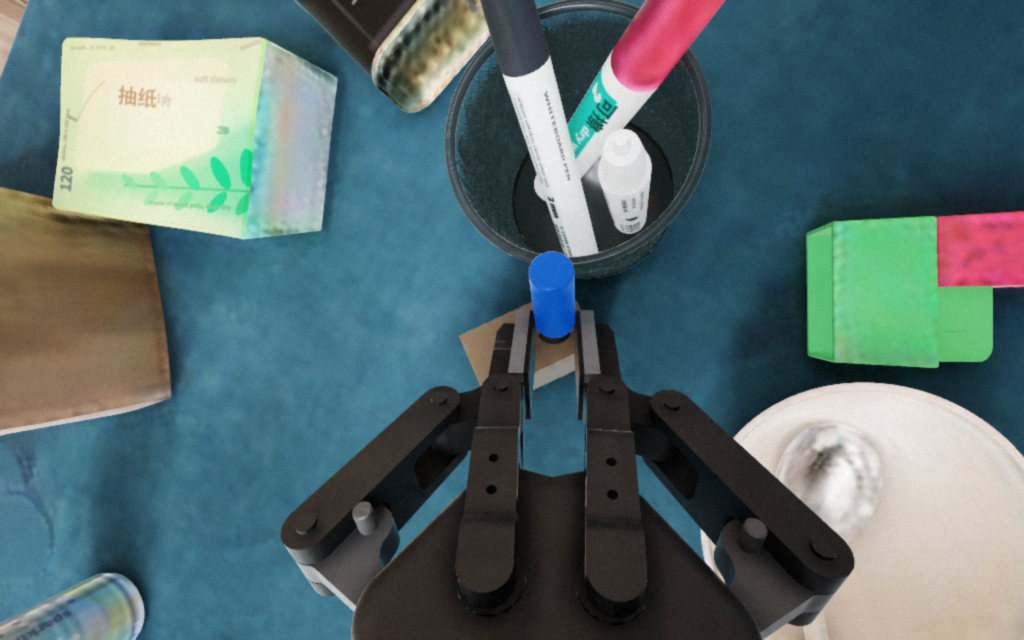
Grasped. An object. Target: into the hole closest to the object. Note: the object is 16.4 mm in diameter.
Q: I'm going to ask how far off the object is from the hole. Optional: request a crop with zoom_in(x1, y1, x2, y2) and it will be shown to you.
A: zoom_in(480, 220, 650, 390)
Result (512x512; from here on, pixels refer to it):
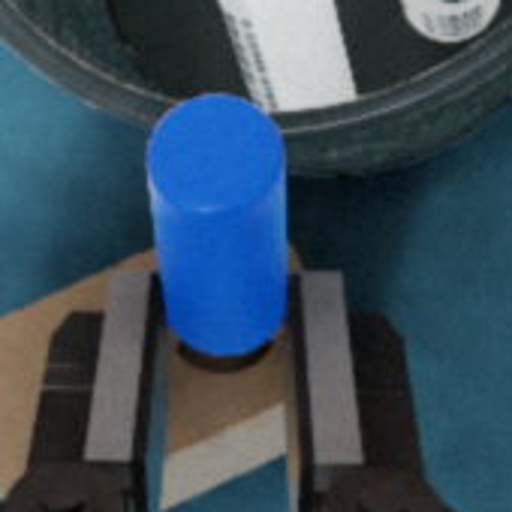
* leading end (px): (225, 298)
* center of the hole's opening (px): (222, 318)
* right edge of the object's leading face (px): (287, 293)
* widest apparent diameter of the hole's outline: 115 px
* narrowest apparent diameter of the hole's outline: 109 px
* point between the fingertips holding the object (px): (225, 362)
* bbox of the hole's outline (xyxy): [165, 264, 279, 373]
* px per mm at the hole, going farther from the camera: 6.4
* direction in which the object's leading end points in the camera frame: [0.11, 0.37, 0.92]
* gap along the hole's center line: 26.9 mm
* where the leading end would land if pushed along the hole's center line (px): (228, 353)
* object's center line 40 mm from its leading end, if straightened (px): (216, 181)
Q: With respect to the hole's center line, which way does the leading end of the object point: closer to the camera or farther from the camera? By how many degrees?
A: closer, 4°
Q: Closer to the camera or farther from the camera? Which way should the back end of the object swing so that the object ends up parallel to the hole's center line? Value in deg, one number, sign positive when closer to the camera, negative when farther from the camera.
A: +4
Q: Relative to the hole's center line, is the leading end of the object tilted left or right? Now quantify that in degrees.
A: 0°
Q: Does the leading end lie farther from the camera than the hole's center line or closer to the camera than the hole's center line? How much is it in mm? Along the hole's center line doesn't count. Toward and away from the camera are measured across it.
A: closer, 5.5 mm
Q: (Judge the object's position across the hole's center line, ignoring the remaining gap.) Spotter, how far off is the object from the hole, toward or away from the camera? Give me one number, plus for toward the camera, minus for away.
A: +5.5 mm
